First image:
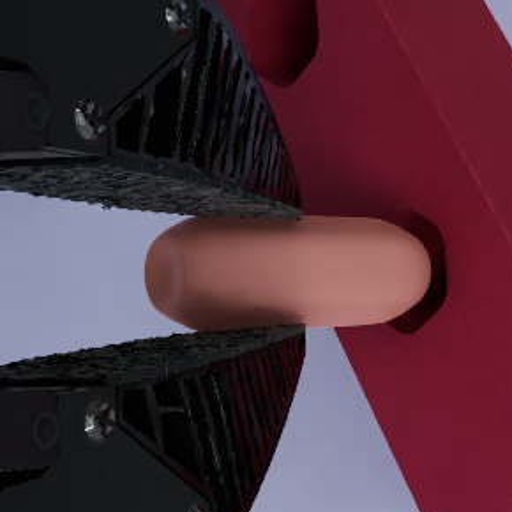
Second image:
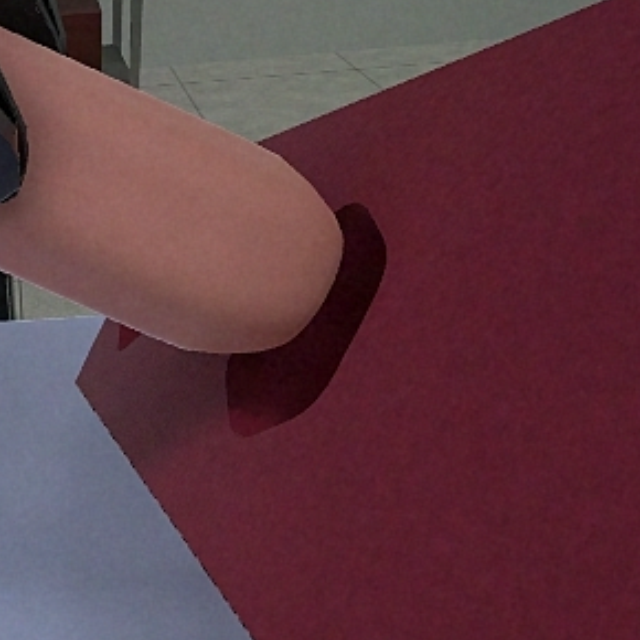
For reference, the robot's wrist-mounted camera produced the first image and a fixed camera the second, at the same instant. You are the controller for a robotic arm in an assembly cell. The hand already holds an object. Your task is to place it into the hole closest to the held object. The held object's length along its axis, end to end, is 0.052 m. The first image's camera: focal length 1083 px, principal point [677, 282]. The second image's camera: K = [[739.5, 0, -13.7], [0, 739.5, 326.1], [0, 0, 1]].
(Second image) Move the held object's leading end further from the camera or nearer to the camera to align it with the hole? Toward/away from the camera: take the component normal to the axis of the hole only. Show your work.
The second image: leading end at [302, 286], hole at [294, 320]
The first image: leading end at [409, 270], hole at [403, 270]
Let g be the gap along the axis, d the offset away from the second image's camera, and s the offset downward in the second image
s ≈ -3.4 mm
In the second image it looks 0.9 mm out along the axis: 0.92 g + 0.39 d + 0.01 s = 0.9
In the first image it looks 0.0 mm across the axis (down is positive): -0.87 d + 0.48 s = 0.0
Solving: g = 1.8 mm, d = -1.9 mm
Answer: Further
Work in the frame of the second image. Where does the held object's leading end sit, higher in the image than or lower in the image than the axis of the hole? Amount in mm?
Higher, 3.4 mm
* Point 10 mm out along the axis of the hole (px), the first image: [365, 270]
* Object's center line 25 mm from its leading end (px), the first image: [305, 271]
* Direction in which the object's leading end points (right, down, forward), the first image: [0.57, -0.02, 0.82]
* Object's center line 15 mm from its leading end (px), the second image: [164, 224]
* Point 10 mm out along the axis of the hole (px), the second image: [206, 279]
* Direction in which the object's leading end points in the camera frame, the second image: [0.92, 0.40, 0.04]
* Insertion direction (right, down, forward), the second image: [0.91, 0.42, 0.04]
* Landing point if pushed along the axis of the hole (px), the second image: [318, 294]
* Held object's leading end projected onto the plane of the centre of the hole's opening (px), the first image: [416, 270]
